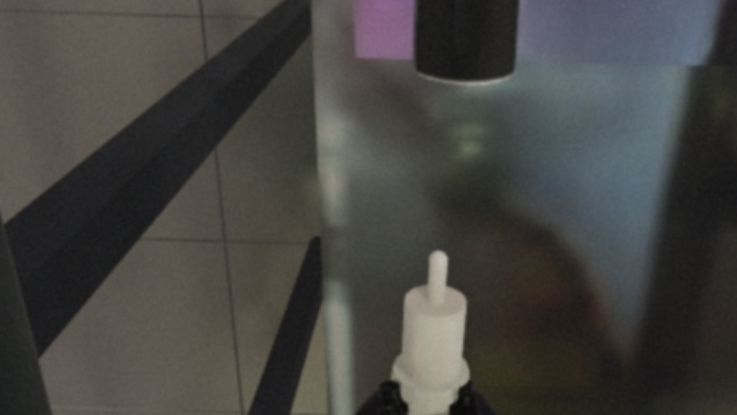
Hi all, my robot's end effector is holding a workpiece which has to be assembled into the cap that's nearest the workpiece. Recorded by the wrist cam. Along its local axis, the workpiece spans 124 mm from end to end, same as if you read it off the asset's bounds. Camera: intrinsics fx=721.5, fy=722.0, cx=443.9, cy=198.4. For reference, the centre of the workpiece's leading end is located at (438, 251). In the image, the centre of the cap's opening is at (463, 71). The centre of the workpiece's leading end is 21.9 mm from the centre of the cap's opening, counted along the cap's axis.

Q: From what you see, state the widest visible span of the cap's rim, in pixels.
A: 86 px
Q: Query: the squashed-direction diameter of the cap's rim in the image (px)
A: 23 px
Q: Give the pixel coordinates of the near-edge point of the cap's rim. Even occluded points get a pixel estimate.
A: (464, 83)
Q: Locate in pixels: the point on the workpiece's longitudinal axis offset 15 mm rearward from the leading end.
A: (431, 358)
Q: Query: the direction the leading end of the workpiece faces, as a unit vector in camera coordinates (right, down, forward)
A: [0.06, -0.92, -0.39]
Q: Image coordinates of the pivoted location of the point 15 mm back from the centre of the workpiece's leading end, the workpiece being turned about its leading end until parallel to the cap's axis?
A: (435, 356)
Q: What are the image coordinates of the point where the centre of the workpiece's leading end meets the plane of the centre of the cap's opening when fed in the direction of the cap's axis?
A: (444, 65)
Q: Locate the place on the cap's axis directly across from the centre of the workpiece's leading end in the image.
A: (455, 260)
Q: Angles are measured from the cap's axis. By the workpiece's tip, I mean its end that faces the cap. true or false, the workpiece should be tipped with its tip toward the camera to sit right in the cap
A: true
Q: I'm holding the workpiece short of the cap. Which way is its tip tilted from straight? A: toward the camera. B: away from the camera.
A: B
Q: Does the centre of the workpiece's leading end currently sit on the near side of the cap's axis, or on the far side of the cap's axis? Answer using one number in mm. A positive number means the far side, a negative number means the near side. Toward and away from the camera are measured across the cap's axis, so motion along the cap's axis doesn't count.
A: 1.8
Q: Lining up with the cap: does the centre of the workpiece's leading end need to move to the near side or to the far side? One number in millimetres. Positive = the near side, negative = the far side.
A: 1.8
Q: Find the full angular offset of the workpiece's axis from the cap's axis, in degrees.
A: 3°
